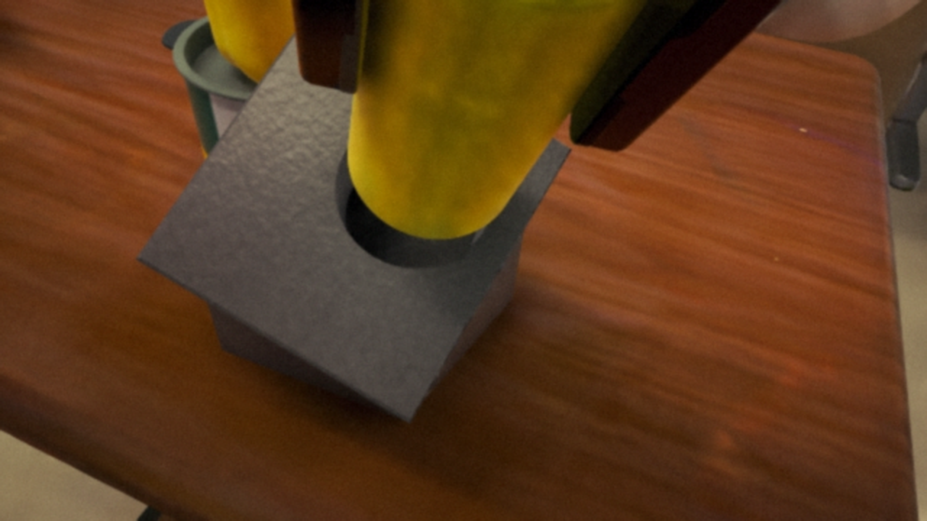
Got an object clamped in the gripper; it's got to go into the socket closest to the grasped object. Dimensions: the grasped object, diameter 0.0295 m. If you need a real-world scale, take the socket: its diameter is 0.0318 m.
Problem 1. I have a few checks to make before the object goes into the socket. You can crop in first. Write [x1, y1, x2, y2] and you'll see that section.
[180, 0, 640, 460]
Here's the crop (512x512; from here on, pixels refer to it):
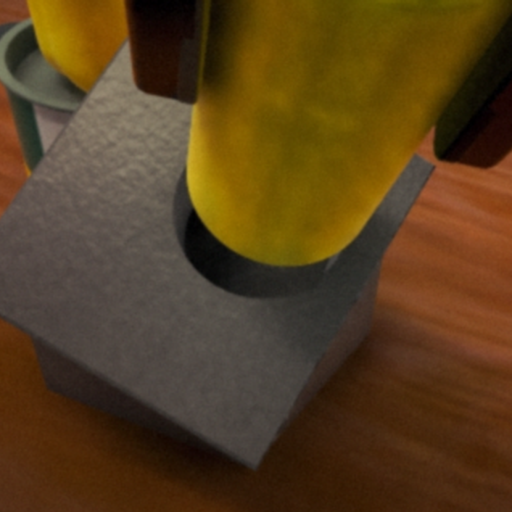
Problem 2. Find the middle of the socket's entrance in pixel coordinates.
(262, 210)
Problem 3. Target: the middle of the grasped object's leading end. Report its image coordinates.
(282, 178)
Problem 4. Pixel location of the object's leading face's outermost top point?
(279, 95)
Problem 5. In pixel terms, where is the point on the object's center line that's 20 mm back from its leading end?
(308, 109)
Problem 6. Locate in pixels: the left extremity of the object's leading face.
(186, 170)
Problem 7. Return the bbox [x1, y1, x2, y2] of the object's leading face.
[187, 96, 373, 266]
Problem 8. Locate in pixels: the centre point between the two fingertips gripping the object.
(328, 59)
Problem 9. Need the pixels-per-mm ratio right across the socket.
5.6
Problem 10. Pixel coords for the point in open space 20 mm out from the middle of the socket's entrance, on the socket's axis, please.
(267, 180)
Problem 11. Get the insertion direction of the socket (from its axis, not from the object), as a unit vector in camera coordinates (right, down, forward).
[-0.11, 0.13, 0.99]
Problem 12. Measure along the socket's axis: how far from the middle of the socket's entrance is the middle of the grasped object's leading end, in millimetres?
Can't tell exactly from nearly end-on: probably 6 to 20 mm. A look from the side would settle it.
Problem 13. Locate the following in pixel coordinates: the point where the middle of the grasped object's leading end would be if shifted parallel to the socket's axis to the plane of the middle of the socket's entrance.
(276, 206)
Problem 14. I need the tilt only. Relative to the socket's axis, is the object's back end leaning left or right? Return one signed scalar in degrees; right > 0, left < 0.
+6.4
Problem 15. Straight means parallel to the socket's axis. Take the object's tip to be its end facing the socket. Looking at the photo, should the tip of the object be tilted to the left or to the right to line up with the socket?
To the right.
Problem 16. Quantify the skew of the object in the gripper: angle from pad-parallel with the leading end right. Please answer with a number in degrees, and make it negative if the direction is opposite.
-1.1
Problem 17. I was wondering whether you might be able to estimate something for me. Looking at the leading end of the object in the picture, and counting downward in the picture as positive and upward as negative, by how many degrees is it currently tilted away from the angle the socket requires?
+10.8°
